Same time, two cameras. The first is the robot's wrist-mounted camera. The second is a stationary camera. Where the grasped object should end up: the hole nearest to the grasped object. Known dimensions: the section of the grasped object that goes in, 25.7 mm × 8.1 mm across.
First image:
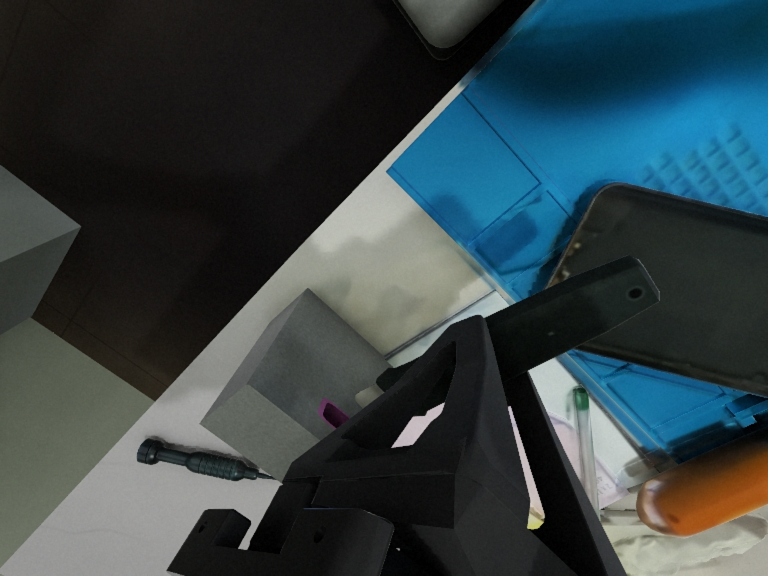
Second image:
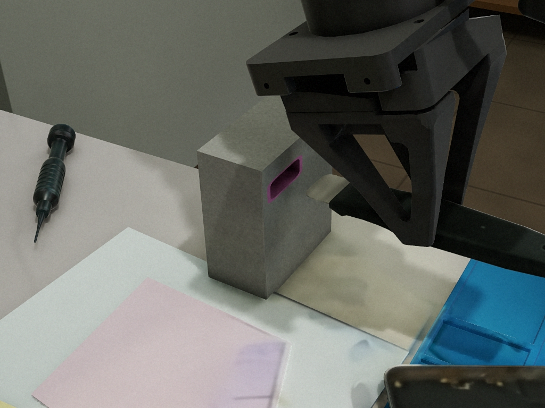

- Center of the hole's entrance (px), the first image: (346, 426)
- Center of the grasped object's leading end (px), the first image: (366, 411)
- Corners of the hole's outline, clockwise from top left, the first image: (327, 400), (369, 434), (365, 452), (321, 416)
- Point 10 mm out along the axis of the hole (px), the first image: (361, 416)
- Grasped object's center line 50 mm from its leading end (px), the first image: (460, 366)
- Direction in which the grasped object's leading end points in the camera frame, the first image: [-0.75, 0.48, 0.44]
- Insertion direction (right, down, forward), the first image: [-0.71, 0.57, 0.42]
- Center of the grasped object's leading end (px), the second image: (314, 183)
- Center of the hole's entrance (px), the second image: (285, 178)
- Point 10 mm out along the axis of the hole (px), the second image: (303, 184)
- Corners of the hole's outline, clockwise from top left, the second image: (270, 183), (299, 156), (299, 173), (270, 201)
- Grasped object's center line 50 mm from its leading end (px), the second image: (406, 213)
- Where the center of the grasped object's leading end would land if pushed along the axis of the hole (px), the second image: (287, 175)
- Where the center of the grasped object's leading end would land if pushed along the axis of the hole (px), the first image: (343, 426)

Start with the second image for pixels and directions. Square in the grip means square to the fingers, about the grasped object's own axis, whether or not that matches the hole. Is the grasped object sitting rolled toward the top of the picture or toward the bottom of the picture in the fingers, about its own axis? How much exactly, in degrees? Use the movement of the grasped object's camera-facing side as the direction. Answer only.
Down, 1°

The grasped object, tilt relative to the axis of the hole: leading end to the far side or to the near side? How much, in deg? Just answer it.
Far side, 6°

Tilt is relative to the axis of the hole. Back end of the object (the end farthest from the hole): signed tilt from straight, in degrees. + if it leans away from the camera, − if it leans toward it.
-6°

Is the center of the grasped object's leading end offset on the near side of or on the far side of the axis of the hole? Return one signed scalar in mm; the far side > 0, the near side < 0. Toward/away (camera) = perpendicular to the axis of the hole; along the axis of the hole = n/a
0.6

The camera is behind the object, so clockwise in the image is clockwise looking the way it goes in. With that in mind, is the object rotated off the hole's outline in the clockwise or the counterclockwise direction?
It's rotated off in the counterclockwise direction.

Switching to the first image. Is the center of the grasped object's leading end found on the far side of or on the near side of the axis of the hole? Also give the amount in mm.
Near side, 1.9 mm
